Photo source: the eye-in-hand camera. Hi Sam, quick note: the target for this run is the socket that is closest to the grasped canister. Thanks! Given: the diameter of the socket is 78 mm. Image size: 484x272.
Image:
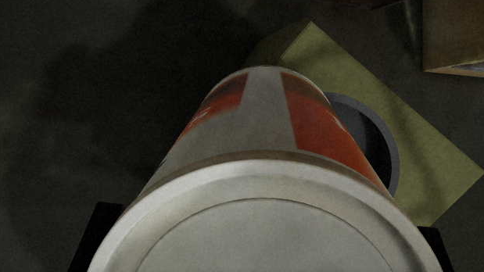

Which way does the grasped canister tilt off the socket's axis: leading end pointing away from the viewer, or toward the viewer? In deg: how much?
1° away
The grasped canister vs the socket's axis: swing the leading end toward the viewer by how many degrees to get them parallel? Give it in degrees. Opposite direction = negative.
1
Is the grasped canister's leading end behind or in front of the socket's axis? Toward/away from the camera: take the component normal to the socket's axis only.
in front
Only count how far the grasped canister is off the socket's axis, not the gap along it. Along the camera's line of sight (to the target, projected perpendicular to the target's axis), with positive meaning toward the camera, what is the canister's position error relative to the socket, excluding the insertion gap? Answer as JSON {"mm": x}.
{"mm": 21.2}
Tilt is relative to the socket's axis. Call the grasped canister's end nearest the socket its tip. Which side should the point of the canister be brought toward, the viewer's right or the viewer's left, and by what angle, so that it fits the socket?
The viewer's right, 2°
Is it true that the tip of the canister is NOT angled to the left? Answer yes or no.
no
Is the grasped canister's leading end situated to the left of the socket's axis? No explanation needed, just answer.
yes
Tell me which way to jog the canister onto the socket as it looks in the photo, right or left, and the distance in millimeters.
Right, 27.0 millimeters
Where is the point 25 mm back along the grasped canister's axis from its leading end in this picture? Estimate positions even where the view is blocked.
(265, 148)
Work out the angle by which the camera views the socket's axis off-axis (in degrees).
19
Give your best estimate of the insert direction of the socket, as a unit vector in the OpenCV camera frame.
[0.06, -0.24, 0.97]
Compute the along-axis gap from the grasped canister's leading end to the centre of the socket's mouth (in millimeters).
1.8
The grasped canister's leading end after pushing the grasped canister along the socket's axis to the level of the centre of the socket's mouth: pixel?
(265, 135)
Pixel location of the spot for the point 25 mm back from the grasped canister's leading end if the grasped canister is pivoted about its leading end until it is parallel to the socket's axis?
(263, 149)
